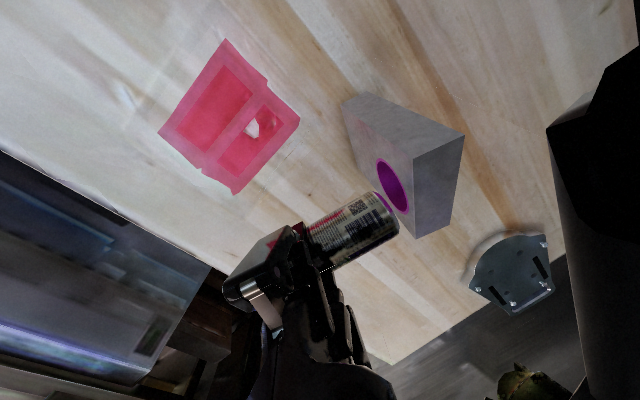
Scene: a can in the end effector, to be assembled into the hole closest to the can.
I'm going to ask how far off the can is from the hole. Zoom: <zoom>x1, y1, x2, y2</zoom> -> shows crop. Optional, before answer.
<zoom>230, 100, 440, 310</zoom>
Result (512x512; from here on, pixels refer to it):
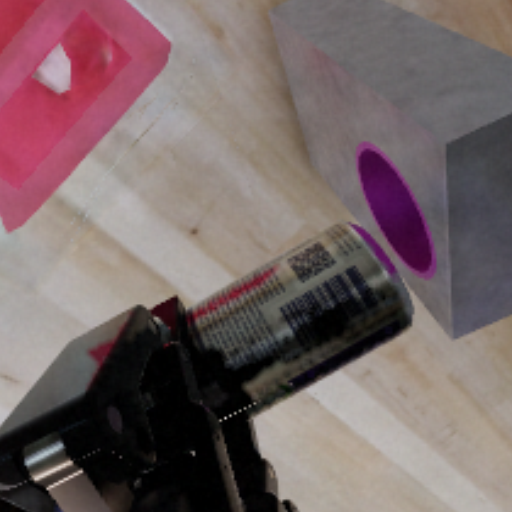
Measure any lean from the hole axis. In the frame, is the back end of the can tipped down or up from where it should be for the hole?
down
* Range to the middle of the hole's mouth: 20.9 cm
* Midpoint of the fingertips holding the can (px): (195, 353)
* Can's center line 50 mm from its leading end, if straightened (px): (272, 318)
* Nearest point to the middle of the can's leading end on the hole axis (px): (359, 226)
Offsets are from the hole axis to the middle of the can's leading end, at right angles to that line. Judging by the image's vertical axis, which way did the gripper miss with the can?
Down
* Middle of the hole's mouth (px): (391, 211)
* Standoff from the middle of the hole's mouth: 15 mm
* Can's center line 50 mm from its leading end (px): (277, 328)
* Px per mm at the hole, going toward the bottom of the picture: 2.4
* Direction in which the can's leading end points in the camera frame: [0.86, -0.50, -0.05]
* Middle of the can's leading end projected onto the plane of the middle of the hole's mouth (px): (415, 254)
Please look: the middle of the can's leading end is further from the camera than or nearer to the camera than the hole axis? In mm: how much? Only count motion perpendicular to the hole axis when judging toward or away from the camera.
Unclear from this view: probably between 8 mm nearer and 6 mm further. A closer look or another angle would help.
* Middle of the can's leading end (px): (381, 269)
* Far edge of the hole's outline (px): (376, 221)
